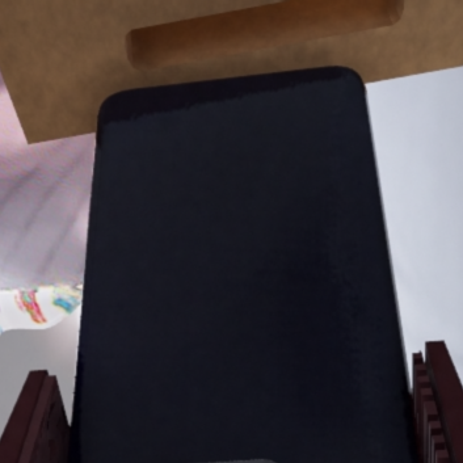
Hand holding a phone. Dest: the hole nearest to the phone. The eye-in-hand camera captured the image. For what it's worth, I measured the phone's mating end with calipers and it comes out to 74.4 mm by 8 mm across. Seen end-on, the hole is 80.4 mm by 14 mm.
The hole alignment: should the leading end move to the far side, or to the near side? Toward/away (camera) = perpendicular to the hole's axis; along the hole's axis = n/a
near side
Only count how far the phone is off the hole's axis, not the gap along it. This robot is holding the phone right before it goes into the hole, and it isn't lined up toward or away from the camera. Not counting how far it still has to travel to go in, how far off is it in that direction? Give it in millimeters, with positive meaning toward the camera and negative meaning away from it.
-5.1 mm
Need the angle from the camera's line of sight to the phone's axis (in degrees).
42°
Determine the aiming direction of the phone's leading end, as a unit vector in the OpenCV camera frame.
[-0.01, -0.83, 0.56]
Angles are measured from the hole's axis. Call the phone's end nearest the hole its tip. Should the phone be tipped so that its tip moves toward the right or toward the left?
Its tip should move toward the left.
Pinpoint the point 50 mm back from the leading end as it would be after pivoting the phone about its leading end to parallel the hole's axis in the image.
(251, 204)
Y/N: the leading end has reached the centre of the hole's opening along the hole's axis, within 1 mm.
no
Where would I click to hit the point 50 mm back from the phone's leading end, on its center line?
(233, 221)
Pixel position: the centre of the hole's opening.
(264, 27)
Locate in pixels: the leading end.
(229, 84)
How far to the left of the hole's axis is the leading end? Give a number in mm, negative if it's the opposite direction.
13.0
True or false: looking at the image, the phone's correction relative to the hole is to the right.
True
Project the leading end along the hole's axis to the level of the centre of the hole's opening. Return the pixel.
(223, 52)
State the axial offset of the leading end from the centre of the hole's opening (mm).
15.5 mm
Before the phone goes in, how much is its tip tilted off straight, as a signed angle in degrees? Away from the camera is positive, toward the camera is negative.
-6°
